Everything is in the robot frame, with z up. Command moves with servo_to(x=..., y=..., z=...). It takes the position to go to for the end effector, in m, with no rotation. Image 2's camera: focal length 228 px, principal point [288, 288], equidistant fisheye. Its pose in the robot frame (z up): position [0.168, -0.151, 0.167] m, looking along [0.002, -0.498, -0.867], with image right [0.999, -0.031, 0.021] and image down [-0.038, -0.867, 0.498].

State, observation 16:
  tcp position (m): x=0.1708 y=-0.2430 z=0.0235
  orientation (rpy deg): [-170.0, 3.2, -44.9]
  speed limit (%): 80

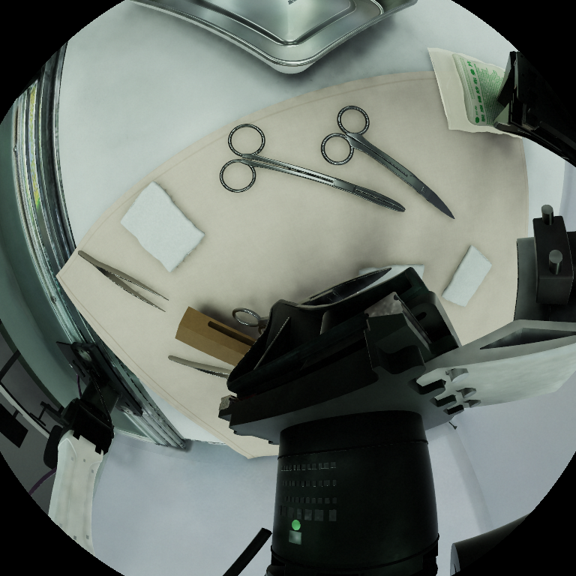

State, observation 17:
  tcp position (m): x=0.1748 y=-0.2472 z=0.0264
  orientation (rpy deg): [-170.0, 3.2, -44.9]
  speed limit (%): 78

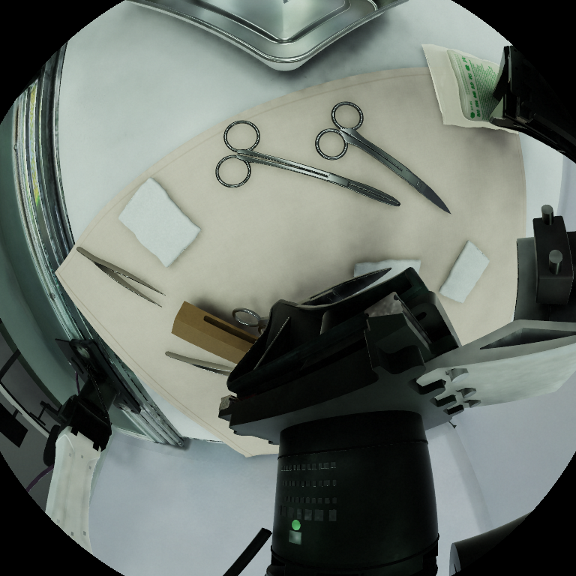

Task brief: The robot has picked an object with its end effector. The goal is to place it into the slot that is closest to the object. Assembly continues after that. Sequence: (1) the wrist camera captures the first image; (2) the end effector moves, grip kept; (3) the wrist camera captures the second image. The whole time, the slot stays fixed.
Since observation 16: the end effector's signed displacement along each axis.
x=0.0040 y=-0.0042 z=0.0029

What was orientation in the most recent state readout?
[-170.0, 3.2, -44.9]
